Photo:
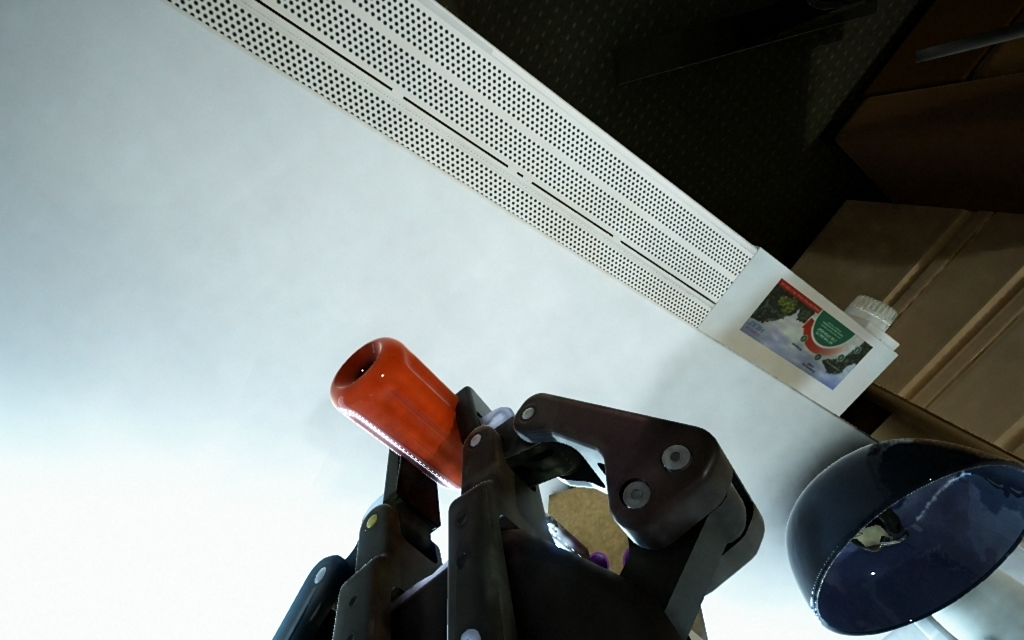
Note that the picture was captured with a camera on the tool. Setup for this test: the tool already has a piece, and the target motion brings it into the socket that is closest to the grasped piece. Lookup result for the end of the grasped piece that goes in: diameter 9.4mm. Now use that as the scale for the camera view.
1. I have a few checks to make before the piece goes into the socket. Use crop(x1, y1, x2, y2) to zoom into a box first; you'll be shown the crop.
crop(530, 520, 630, 620)
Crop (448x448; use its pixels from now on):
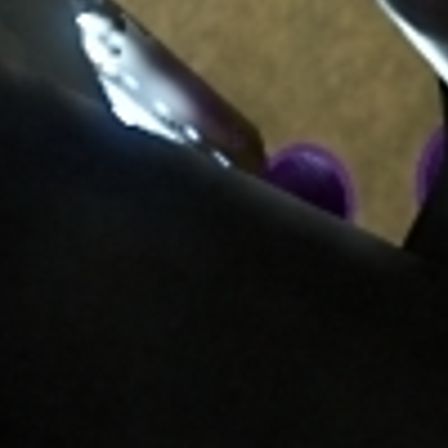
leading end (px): (268, 187)
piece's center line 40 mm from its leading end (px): (130, 69)
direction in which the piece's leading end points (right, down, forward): [0.52, 0.68, 0.51]
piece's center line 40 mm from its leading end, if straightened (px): (93, 45)
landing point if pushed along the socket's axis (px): (294, 208)
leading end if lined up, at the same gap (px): (271, 193)
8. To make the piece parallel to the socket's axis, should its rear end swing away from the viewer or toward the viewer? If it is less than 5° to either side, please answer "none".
away
